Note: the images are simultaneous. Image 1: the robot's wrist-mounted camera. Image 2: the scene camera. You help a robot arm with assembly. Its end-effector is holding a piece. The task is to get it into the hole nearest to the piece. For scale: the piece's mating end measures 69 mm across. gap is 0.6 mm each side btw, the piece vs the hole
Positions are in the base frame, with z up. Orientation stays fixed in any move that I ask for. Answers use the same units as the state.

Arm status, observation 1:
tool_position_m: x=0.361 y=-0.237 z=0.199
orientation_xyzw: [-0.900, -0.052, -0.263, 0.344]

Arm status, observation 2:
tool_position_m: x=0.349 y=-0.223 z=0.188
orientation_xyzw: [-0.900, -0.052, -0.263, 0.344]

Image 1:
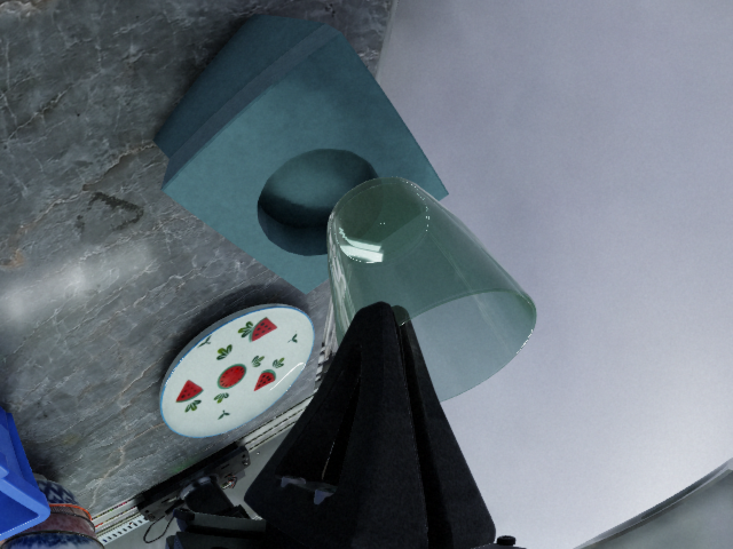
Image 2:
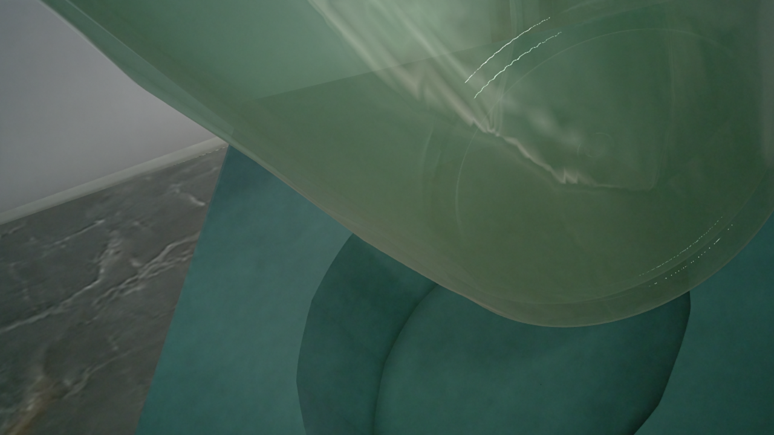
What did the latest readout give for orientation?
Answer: [-0.900, -0.052, -0.263, 0.344]
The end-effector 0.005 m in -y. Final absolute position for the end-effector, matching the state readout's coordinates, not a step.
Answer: x=0.349 y=-0.228 z=0.188
